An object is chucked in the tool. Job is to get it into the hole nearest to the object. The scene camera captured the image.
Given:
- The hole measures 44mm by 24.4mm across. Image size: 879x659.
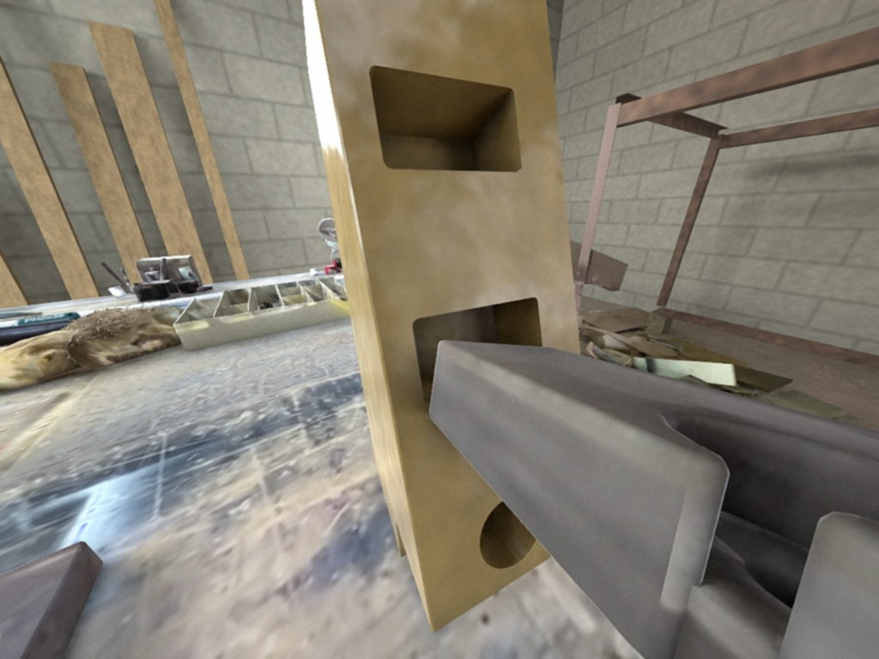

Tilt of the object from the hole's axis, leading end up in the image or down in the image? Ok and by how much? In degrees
3 deg up
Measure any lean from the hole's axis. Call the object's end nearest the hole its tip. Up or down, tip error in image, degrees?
Up 3°
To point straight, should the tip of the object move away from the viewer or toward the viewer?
away
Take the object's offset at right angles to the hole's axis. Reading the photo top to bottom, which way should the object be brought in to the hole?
Toward the top
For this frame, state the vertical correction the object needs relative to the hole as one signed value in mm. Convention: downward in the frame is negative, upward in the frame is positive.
+8.8 mm
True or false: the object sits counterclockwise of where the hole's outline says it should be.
False.
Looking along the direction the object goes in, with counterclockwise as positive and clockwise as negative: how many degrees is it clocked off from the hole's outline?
-15°
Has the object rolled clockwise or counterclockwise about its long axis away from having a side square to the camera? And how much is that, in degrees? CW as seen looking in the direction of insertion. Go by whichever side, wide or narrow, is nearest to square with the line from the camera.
22 deg counterclockwise
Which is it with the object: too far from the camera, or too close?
Too far from the camera, 4.2 mm.
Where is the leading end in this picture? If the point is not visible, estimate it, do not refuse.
(491, 378)
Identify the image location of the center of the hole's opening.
(485, 346)
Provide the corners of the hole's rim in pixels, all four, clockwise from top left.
(410, 319), (537, 296), (545, 367), (425, 404)
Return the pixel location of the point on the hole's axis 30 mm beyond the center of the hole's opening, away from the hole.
(564, 362)
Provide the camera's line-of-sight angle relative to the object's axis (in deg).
38
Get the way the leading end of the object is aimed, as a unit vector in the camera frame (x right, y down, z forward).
[-0.39, -0.12, 0.91]
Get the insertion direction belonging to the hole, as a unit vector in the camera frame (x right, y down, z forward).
[-0.38, -0.05, 0.92]
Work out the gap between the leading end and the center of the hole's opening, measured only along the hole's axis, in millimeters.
1.3
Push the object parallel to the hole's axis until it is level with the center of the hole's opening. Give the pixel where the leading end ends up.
(488, 377)
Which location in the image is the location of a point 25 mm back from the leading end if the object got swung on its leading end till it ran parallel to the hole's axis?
(554, 402)
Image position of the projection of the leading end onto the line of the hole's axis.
(487, 346)
